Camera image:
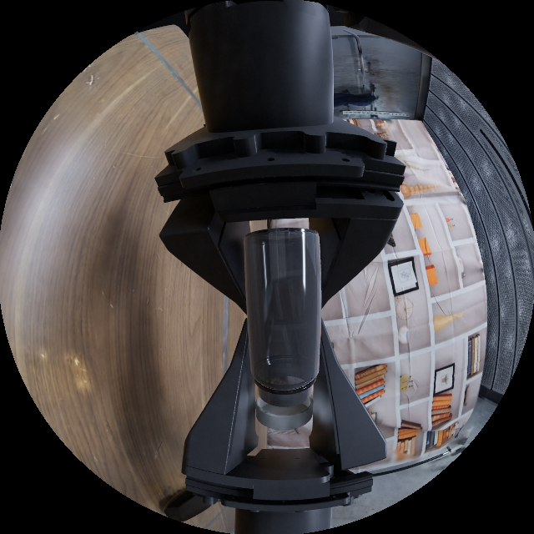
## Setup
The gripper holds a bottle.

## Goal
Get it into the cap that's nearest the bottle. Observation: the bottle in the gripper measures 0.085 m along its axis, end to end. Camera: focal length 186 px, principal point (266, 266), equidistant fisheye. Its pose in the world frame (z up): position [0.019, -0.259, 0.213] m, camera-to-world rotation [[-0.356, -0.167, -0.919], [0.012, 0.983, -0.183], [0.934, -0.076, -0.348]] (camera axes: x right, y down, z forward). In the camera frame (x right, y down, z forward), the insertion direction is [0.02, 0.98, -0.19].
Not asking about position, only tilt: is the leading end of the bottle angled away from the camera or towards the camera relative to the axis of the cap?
away
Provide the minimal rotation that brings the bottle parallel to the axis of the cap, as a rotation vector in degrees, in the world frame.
[3, 0, -10]
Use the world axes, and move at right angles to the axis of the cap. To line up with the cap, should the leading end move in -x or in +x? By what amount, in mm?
-x, 6 mm
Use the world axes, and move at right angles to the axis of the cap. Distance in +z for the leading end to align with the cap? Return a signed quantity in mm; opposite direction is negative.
-2
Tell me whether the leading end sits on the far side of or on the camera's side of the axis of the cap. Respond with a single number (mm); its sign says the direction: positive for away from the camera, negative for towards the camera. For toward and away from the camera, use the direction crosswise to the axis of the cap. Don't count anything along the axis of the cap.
-7
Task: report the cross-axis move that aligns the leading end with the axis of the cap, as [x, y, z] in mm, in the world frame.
[-6.3, 0.0, -2.2]
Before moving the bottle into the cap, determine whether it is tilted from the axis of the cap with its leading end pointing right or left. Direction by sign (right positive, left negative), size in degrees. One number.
0.0
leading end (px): (285, 390)
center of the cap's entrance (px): (284, 400)
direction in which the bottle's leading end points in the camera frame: [0.04, 1.00, 0.00]
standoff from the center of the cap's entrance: 12 mm
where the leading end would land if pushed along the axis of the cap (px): (285, 406)
